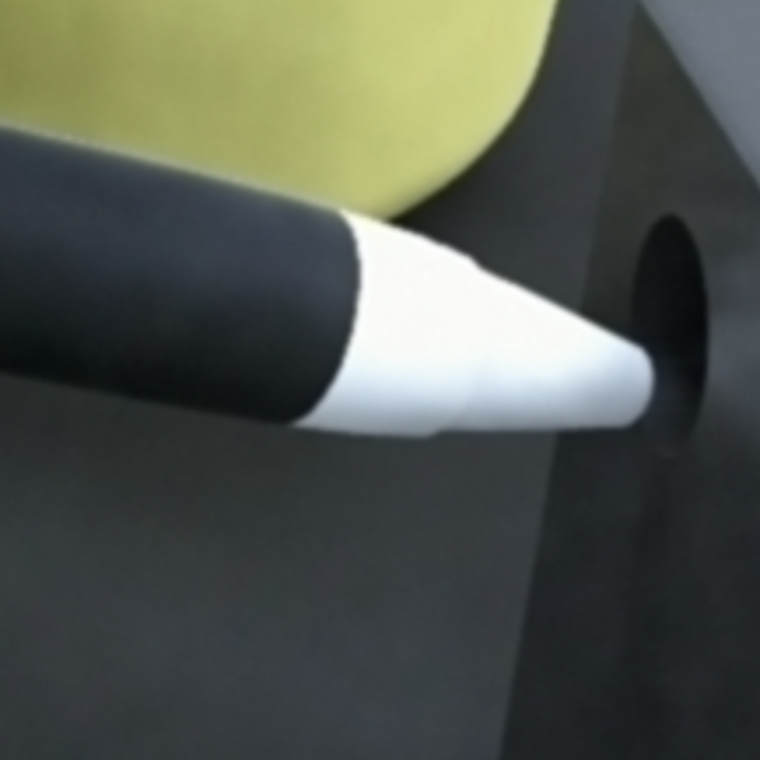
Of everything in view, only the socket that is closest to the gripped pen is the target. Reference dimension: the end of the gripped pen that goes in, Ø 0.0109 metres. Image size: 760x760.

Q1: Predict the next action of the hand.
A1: Tilt the gripped pen's rear end 11.2° toward the bottom of the picture and 12.9° further from the camera, pivoting on its leading end. Shift the gripped pen 0.0026 m toward the top of the picture and 0.0007 m nearer to the camera. Then slide it straight in.
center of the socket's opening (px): [668, 335]
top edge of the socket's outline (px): [668, 213]
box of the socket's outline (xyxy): [629, 213, 709, 456]
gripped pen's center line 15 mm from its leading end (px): [368, 329]
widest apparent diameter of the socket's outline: 243 px
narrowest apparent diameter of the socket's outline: 79 px
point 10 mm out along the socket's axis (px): [473, 335]
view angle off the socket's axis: 70.9°
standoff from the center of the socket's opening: 0.0015 m
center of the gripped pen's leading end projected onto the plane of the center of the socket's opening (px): [663, 387]
